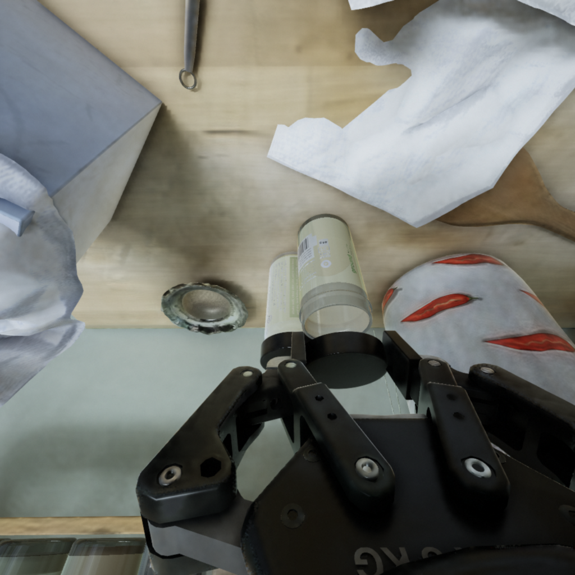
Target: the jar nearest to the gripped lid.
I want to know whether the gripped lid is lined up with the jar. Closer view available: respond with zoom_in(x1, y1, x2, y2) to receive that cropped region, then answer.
zoom_in(280, 250, 400, 370)
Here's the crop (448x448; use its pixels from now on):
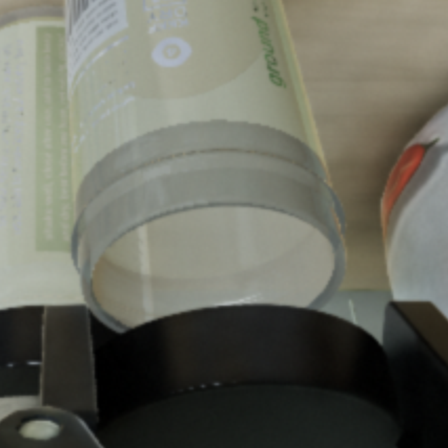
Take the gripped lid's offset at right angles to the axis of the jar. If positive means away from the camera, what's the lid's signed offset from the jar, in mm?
+4 mm
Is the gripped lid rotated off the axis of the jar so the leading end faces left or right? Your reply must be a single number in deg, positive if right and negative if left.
0
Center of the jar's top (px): (212, 282)
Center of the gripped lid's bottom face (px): (227, 386)
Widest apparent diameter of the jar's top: 272 px
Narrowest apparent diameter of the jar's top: 148 px
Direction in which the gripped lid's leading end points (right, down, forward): [-0.01, -0.75, 0.66]
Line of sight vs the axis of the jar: 57°
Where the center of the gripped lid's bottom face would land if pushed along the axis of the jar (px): (213, 294)
